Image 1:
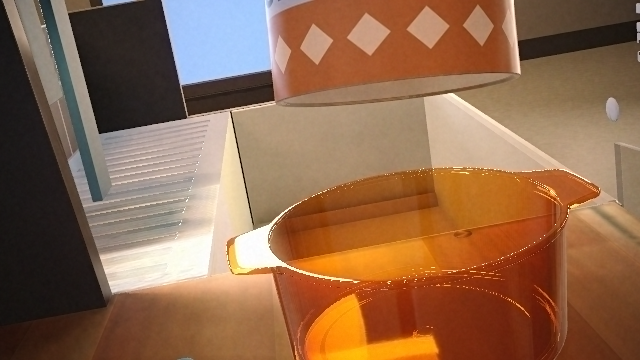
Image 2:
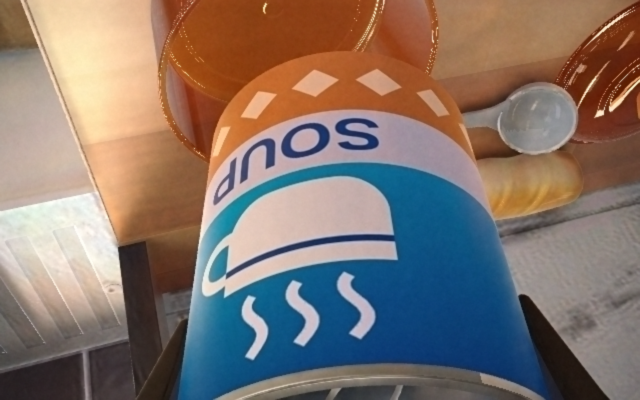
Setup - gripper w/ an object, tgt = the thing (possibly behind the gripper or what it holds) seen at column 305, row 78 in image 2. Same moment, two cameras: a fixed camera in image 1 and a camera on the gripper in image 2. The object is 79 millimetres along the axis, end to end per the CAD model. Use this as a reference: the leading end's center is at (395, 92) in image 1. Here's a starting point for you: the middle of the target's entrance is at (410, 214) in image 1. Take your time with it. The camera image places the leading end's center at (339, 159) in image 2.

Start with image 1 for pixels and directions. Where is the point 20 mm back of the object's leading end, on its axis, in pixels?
(388, 17)

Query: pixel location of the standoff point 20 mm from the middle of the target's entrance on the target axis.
(401, 146)

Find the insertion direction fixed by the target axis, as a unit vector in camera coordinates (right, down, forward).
[0.16, 0.94, 0.29]

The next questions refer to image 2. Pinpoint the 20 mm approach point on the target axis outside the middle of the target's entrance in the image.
(325, 123)

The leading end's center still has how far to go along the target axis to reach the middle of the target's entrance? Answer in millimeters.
35 mm

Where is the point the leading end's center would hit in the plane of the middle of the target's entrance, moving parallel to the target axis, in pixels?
(302, 76)

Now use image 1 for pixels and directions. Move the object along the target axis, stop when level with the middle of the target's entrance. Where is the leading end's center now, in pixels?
(411, 213)

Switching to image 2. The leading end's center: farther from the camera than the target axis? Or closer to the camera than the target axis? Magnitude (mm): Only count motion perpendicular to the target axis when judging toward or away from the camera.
closer, 1 mm

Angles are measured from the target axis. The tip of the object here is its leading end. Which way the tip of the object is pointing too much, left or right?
It points too much to the right.

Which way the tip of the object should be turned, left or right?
It should be turned to the left.

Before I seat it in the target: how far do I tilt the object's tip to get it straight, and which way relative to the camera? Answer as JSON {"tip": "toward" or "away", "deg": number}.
{"tip": "toward", "deg": 9}

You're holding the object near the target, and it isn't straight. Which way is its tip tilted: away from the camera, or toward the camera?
away
